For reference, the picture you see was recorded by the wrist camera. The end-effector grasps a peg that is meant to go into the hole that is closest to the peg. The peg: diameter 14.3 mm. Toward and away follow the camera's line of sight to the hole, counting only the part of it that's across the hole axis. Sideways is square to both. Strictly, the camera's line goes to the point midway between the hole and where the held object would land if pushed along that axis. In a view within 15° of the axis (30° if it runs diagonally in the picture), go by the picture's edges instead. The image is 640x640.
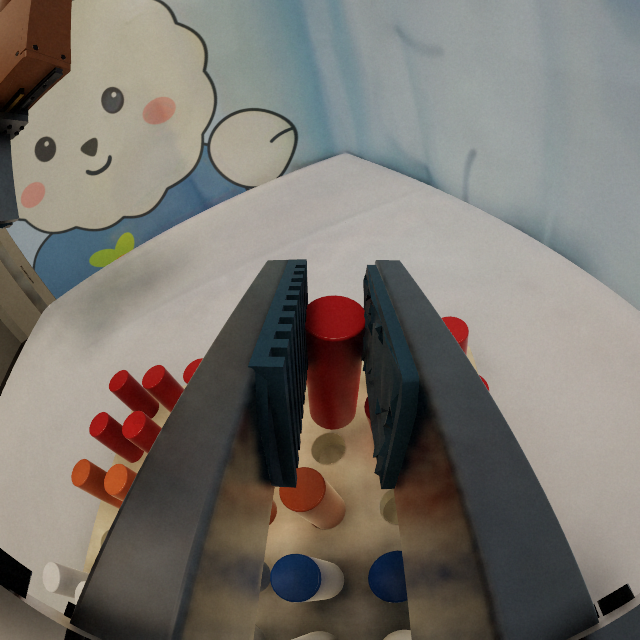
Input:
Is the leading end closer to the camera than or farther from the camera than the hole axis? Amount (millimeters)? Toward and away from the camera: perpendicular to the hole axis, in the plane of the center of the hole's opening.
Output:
6.1 mm closer
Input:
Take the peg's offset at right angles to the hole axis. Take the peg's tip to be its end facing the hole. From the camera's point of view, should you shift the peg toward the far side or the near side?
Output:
The far side
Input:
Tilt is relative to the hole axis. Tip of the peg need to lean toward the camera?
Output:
Yes
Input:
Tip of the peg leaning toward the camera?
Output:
No
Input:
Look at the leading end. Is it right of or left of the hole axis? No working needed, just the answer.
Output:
right
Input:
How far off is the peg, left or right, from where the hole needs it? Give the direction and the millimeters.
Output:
8.0 mm right
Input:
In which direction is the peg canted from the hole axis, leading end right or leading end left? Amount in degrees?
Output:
12.8 degrees left
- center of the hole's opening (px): (328, 448)
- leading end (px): (332, 410)
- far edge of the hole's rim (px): (320, 434)
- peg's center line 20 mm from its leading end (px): (333, 371)
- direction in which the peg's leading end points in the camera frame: [0.02, 0.72, 0.69]
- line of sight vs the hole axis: 27.9 degrees
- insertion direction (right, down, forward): [0.27, 0.70, 0.66]
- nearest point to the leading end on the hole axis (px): (302, 408)
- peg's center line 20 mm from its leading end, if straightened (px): (314, 372)
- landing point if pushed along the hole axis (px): (352, 449)
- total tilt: 14.4 degrees
